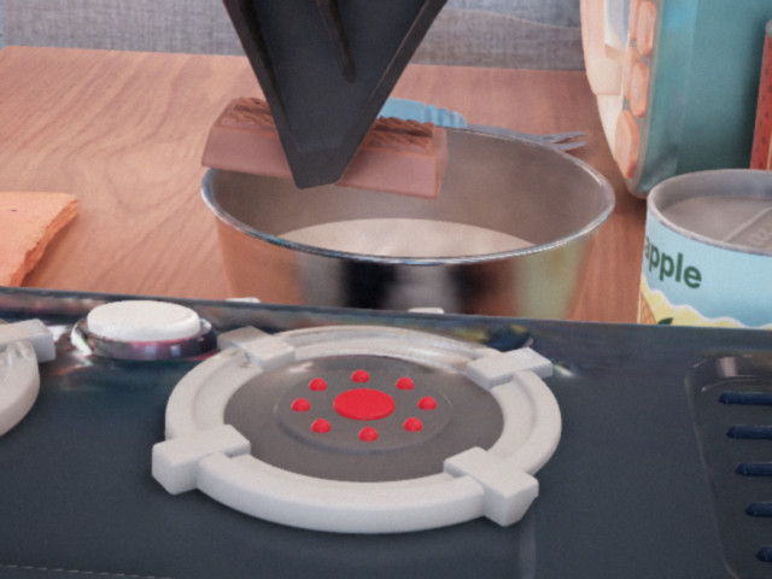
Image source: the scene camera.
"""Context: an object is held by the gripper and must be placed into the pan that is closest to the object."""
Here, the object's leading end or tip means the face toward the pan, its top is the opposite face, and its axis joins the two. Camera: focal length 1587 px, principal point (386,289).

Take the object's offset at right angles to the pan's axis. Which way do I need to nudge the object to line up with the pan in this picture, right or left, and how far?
Right, 23.3 mm
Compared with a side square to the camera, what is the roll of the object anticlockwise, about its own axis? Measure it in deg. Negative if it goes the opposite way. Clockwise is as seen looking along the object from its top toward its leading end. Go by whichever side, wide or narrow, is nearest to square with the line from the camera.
-8
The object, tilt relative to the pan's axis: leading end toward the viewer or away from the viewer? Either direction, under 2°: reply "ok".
ok
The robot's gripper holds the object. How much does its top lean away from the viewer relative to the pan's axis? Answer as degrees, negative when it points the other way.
-1
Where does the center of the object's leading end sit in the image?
(327,163)
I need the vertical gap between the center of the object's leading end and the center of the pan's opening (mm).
5.6
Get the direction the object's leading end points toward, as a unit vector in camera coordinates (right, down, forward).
[-0.10, 0.91, 0.41]
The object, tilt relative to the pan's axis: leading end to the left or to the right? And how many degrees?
5° left
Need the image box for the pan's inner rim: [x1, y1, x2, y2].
[210, 125, 606, 255]
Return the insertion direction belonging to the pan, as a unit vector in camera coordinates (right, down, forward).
[-0.02, 0.92, 0.39]
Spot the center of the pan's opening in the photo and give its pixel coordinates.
(408,183)
